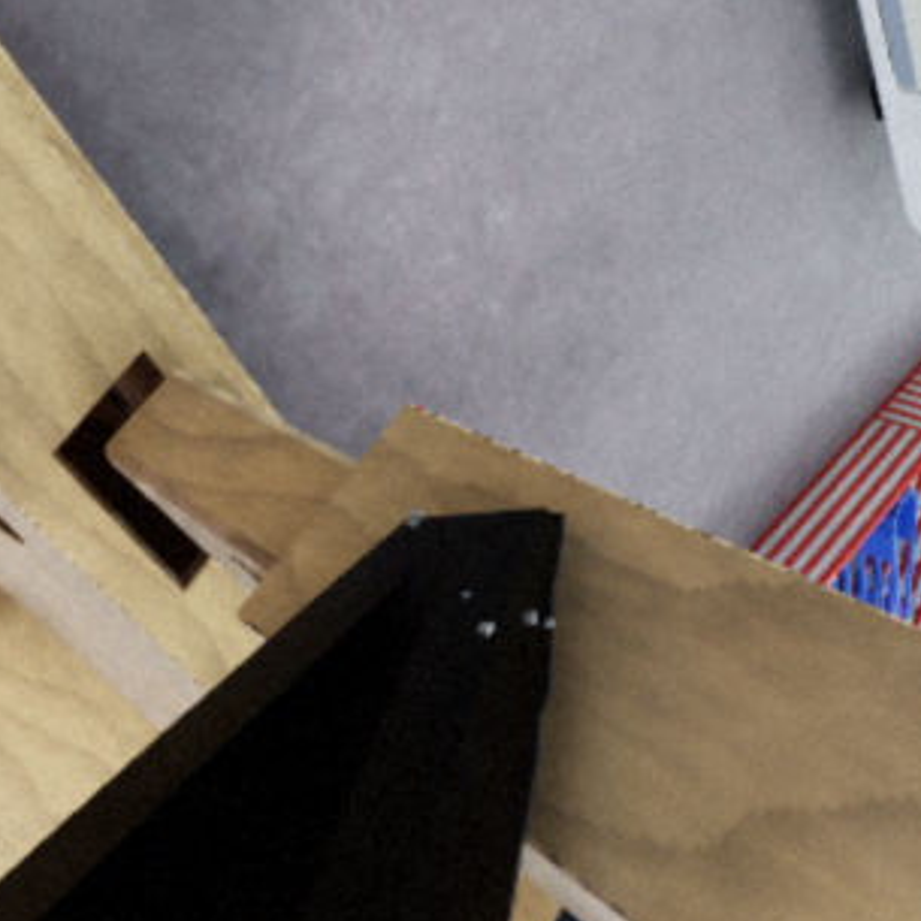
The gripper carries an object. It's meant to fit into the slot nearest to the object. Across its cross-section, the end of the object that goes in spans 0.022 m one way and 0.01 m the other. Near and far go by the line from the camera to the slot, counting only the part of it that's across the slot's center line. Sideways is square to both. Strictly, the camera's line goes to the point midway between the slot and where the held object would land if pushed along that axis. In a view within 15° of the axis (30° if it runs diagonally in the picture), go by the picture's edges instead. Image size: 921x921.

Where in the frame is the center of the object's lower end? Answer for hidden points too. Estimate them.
x=208, y=476
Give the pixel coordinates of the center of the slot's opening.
x=164, y=475
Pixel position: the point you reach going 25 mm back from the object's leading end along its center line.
x=354, y=569
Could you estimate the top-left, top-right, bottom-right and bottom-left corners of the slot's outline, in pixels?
x=143, y=355, x=256, y=494, x=184, y=587, x=57, y=453
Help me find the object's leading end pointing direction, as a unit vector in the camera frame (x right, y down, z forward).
[-0.63, -0.09, 0.77]
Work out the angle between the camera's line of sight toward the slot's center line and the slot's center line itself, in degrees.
43.8
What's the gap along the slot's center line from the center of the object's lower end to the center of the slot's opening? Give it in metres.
0.0052 m
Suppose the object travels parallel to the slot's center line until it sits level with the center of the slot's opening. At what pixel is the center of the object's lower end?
x=174, y=459
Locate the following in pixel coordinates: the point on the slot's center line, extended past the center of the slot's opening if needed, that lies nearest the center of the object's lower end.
x=198, y=492
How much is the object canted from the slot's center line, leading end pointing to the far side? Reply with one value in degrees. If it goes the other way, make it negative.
12.2
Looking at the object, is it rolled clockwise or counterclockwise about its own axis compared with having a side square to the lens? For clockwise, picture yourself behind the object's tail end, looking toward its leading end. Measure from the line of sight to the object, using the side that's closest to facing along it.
Clockwise
